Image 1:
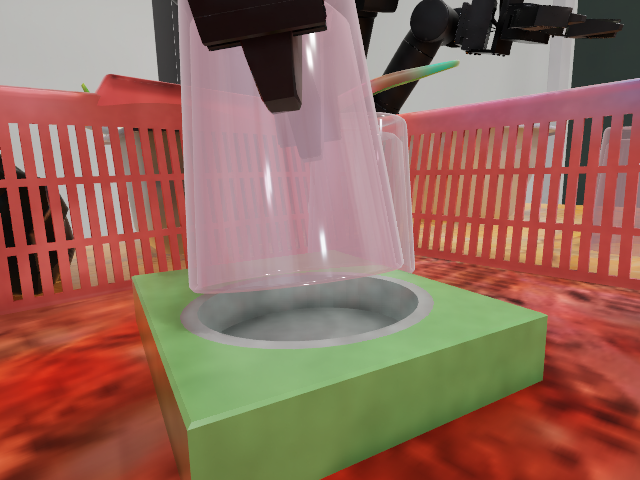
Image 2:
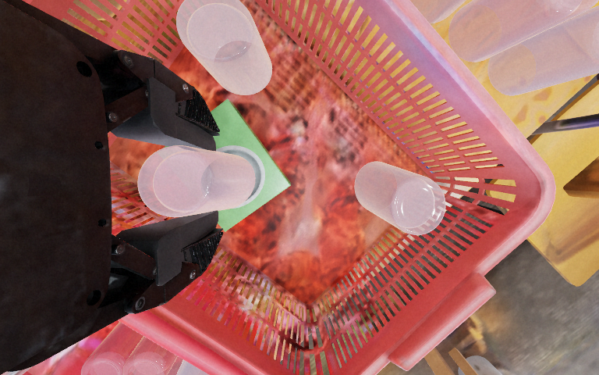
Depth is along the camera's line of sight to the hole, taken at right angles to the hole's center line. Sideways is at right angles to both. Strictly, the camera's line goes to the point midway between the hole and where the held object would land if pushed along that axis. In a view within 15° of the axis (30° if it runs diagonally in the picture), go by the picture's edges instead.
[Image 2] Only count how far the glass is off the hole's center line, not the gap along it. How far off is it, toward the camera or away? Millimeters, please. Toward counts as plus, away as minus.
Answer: -4 mm

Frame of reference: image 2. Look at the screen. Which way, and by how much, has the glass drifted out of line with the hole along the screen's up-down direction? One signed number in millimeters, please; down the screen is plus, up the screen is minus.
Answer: +1 mm

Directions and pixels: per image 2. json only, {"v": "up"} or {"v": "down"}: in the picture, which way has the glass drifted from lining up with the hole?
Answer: {"v": "down"}

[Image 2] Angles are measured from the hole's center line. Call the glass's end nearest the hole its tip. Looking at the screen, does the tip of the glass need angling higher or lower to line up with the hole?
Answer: Higher

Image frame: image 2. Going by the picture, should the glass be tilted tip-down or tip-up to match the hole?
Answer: tip-up

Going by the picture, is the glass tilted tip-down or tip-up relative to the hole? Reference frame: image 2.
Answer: tip-down
